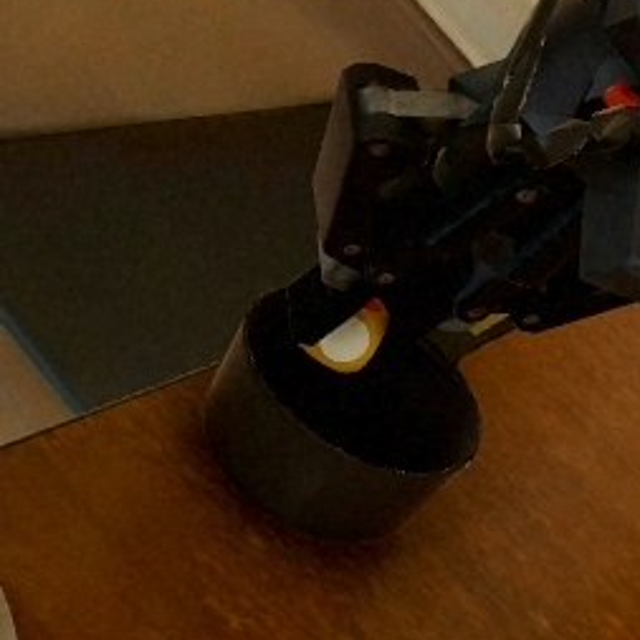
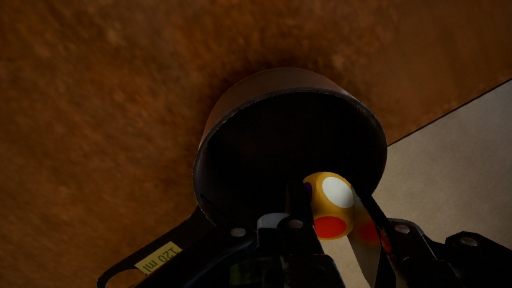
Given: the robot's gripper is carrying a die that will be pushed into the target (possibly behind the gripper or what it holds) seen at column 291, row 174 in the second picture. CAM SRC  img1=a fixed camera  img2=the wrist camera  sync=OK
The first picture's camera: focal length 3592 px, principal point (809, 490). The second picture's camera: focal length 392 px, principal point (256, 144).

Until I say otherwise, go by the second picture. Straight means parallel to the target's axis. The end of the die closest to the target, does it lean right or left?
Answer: It leans right.
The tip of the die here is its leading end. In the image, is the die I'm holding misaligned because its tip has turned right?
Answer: Yes
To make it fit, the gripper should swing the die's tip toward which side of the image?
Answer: Left
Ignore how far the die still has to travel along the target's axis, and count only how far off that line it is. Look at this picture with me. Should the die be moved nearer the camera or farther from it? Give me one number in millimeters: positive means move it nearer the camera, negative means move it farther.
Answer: +10.1 mm
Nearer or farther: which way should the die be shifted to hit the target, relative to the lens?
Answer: Nearer
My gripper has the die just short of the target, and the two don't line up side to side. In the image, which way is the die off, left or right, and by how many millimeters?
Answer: Right, 11.2 mm
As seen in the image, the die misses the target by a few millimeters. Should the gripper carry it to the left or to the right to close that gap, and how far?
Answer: To the left, 11.2 mm
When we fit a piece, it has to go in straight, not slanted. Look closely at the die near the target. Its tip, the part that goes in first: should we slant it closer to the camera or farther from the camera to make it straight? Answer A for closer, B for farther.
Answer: B
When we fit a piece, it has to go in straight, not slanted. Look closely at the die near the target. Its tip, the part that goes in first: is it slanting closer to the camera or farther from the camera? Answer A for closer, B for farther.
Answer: A
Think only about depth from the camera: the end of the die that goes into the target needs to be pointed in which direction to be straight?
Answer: Away from the camera
